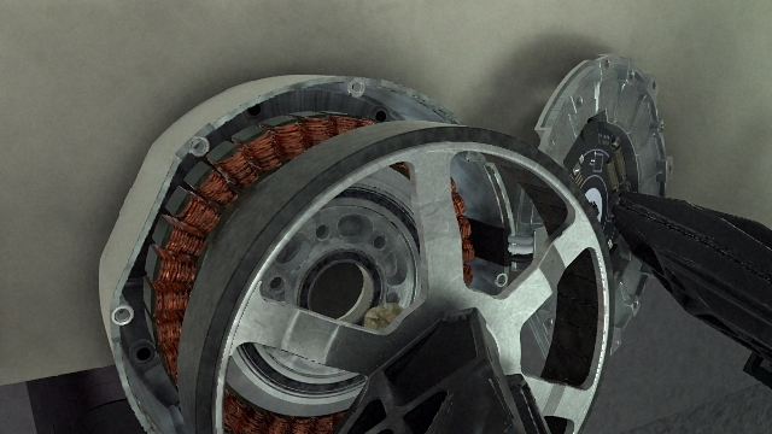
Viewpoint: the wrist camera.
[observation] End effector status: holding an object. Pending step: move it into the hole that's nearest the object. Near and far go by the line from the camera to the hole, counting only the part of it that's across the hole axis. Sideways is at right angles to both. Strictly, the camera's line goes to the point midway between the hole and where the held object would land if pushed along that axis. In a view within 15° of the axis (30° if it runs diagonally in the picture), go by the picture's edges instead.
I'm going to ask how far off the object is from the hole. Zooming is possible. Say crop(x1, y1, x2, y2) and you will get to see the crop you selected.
crop(280, 230, 470, 420)
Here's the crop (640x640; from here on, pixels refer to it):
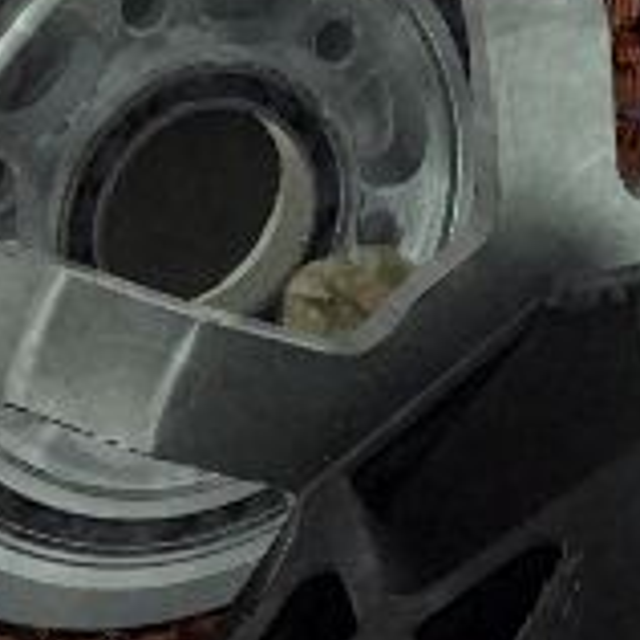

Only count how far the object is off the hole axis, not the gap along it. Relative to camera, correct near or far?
Near

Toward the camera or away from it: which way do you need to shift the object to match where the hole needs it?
Toward
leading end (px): (324, 302)
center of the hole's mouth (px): (209, 218)
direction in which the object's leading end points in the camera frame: [-0.47, -0.20, 0.86]
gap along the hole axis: 9 mm
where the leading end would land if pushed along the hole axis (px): (257, 253)
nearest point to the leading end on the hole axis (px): (274, 266)
